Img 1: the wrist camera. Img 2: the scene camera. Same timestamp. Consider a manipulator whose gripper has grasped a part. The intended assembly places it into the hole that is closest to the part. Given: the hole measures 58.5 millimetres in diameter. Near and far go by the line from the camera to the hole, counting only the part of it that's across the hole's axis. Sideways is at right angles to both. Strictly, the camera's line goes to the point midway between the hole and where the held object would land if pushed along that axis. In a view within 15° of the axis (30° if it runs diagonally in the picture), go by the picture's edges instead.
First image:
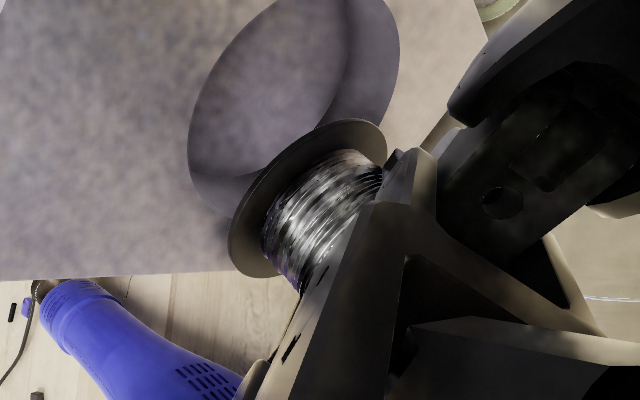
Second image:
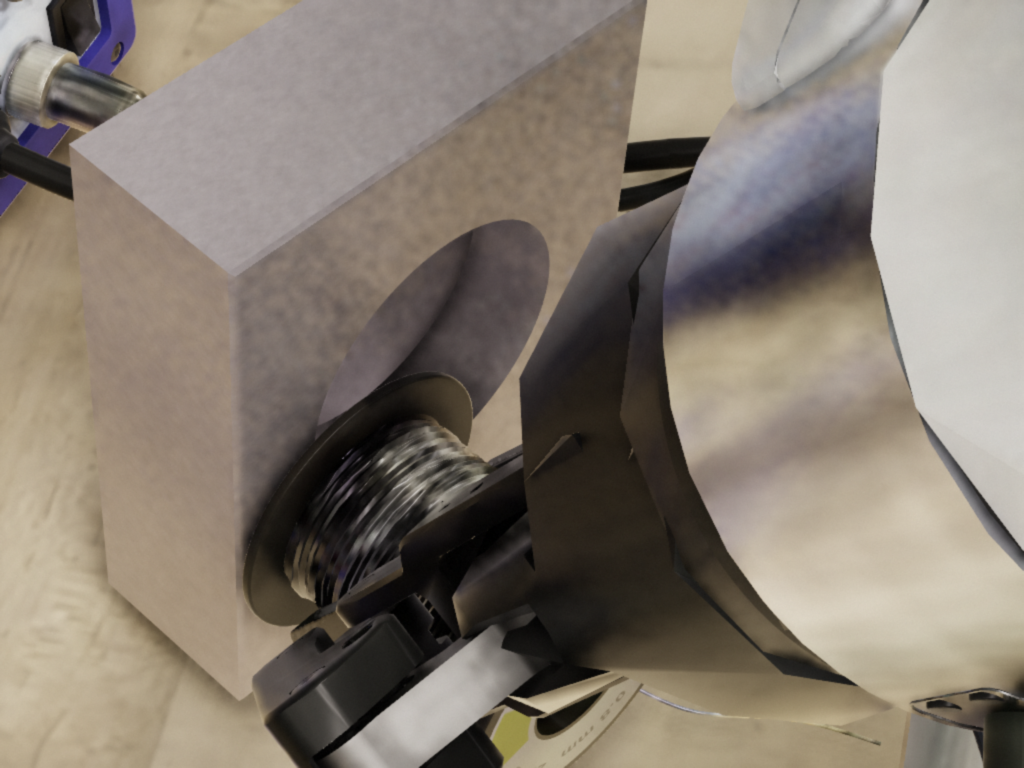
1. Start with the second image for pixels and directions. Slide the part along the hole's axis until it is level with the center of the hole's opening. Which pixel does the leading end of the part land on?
[351, 493]
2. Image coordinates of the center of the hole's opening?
[435, 359]
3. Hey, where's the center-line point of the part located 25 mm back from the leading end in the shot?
[455, 580]
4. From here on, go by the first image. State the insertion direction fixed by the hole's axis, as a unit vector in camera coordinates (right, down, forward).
[-0.63, -0.61, 0.48]
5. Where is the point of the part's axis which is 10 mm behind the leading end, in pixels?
[335, 226]
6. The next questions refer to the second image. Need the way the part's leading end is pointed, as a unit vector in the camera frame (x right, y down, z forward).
[-0.71, -0.56, 0.41]
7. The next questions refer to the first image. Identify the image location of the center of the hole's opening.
[308, 121]
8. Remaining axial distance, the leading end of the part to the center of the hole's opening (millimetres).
1 mm
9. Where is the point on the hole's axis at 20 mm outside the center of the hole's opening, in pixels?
[368, 171]
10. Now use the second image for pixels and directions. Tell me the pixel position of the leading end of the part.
[356, 497]
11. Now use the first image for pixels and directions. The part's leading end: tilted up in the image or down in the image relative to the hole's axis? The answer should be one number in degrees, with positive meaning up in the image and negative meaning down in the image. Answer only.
0
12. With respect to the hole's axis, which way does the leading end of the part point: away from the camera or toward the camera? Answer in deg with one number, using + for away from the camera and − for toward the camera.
0
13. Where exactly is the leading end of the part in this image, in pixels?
[312, 203]
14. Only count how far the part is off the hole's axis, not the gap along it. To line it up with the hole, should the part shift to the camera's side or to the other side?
the camera's side
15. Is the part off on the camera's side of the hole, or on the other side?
the other side
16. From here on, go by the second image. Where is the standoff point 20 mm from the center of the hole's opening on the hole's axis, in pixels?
[517, 423]
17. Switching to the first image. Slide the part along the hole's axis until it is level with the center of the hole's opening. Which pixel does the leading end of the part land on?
[310, 200]
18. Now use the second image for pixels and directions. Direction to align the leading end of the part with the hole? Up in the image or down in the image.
up
